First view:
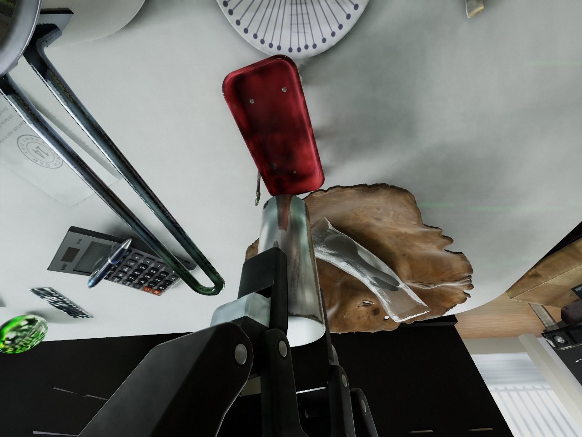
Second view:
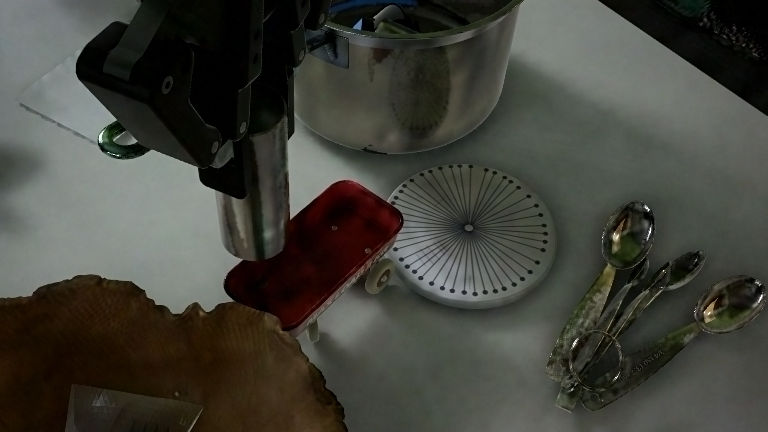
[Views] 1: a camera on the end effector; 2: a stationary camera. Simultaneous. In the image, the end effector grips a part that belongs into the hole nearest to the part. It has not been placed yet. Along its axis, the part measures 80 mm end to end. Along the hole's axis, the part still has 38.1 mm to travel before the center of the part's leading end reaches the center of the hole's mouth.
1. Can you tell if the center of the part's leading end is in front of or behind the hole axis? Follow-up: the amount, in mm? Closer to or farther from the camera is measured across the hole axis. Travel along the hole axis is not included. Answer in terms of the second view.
In front, 16.8 mm
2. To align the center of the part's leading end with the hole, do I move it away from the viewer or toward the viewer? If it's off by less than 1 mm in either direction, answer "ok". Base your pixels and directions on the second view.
Away
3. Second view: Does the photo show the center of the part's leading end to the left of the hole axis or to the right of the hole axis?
Left
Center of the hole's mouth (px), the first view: [280, 142]
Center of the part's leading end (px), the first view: [285, 212]
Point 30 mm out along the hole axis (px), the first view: [279, 163]
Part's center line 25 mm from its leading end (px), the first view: [285, 238]
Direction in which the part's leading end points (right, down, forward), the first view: [-0.03, -0.66, 0.75]
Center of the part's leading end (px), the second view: [255, 233]
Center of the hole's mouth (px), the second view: [316, 249]
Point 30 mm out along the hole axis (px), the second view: [315, 212]
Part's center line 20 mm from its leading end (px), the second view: [253, 206]
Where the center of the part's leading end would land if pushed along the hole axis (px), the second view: [261, 280]
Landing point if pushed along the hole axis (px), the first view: [285, 181]
